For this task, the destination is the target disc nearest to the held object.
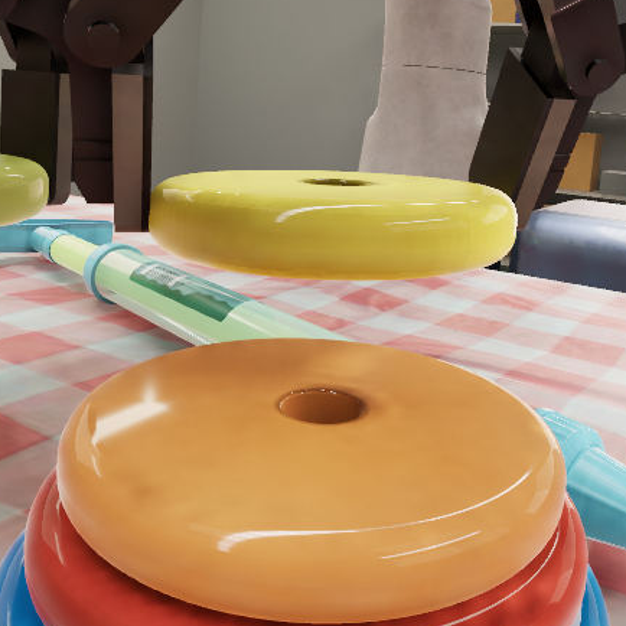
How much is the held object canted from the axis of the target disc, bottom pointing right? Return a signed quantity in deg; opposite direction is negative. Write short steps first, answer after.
Bottom at (334, 246)
10 mm back along its center line: (335, 200)
If it were straight, that would be at (337, 200)
The difference has a component of 2.1 px left
At about 4.7 px/mm, that's 2.1 / 4.7 = 0.4 mm
Its tail end leans asin(0.4 / 10) = 2° that way, so its bottom points right
Answer: 2
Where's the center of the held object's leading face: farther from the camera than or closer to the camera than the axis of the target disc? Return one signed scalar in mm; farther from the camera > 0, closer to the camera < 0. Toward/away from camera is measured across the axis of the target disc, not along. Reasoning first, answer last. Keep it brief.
Bottom at (334, 246), target disc at (322, 405)
Gap along the axis ≈ 24.3 mm
Pushed straight on, it lands at (325, 356)
Its miss has a component of 49.2 px farther from the camera
Scale that way ≈ 1.8 px/mm
Offset = 49.2 / 1.8 = 27.3 mm
Answer: 27.3
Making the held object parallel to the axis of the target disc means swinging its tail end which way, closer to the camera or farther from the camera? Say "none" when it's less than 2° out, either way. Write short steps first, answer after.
If it were straight, the held object would be seen about 79° from end-on
It's seen about 80° from end-on
Its tail end leans 80 - 79 = 1° farther from the camera, so its bottom points closer to the camera
Answer: none
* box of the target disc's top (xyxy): [75, 334, 557, 535]
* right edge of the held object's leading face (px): (502, 252)
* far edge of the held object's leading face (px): (336, 223)
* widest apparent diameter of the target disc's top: 483 px
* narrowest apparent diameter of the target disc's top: 200 px
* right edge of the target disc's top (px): (549, 420)
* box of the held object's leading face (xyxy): [157, 222, 505, 284]
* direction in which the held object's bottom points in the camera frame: [-0.04, 0.99, 0.10]
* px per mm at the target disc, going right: 5.5
